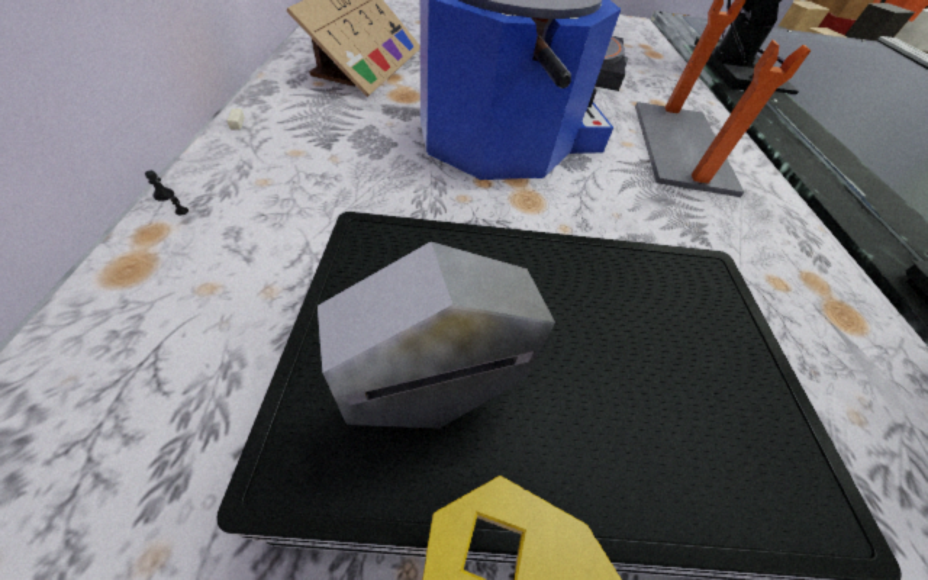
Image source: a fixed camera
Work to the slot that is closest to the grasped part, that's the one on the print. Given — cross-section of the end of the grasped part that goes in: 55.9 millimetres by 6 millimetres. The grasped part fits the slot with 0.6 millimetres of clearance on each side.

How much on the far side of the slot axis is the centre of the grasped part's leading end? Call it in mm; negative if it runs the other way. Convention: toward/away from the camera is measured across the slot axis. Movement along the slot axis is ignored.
19

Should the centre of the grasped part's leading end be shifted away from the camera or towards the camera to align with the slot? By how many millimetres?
towards, 19 mm

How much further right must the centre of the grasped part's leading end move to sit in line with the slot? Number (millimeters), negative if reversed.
4

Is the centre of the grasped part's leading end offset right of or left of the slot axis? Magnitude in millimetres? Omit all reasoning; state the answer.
left, 4 mm

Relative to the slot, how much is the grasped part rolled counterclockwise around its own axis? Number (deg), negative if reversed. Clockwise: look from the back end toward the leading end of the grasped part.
2

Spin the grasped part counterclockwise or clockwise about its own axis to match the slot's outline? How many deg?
clockwise, 2°

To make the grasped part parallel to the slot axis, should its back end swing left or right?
left

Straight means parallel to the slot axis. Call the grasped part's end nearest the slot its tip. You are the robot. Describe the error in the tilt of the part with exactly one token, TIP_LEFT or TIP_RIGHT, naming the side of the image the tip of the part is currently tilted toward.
TIP_LEFT

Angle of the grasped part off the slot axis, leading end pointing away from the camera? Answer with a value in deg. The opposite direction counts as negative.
3

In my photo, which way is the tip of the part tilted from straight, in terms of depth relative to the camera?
Away from the camera
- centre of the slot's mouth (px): (445, 377)
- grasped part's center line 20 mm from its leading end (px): (496, 558)
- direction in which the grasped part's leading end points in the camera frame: [-0.46, -0.67, 0.58]
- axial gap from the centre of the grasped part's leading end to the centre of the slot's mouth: 36 mm
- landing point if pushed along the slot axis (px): (440, 398)
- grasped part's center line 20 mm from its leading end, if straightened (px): (485, 563)
